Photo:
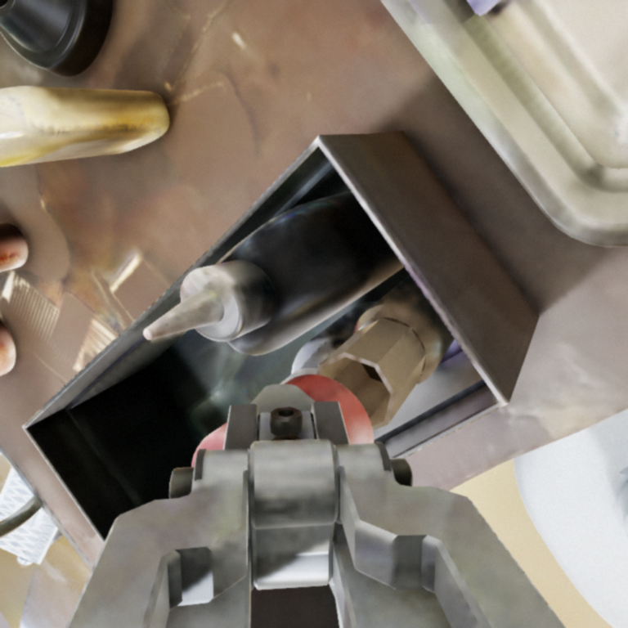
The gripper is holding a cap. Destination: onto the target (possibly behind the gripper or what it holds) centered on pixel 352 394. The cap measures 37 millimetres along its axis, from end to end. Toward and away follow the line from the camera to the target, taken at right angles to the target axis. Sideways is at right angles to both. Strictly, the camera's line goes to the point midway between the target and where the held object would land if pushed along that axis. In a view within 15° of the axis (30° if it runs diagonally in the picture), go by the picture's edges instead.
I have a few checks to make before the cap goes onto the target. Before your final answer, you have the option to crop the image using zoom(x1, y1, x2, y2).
zoom(220, 270, 450, 500)
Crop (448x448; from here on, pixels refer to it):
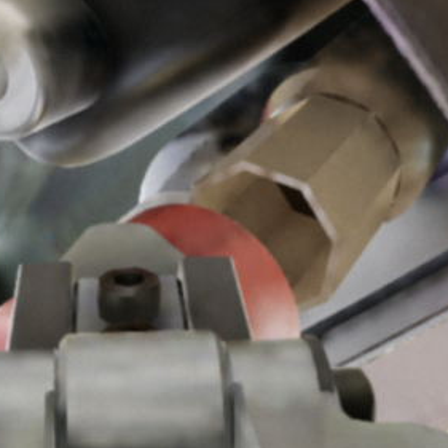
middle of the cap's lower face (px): [199, 308]
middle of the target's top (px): [258, 243]

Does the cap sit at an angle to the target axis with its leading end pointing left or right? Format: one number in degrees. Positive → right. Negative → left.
5.4

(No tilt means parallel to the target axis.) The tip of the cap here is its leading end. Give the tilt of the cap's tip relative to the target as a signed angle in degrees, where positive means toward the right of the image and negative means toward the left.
+5.4°

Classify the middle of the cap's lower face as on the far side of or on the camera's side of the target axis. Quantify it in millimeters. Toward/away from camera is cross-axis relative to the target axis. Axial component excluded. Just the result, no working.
far side, 3.6 mm

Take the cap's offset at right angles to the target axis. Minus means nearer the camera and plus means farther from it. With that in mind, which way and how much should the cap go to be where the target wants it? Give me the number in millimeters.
-3.6 mm
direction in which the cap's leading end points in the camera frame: [0.50, -0.23, 0.84]
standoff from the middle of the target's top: 16.6 mm
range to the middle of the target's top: 16.9 cm
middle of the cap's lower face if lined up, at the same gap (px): [213, 293]
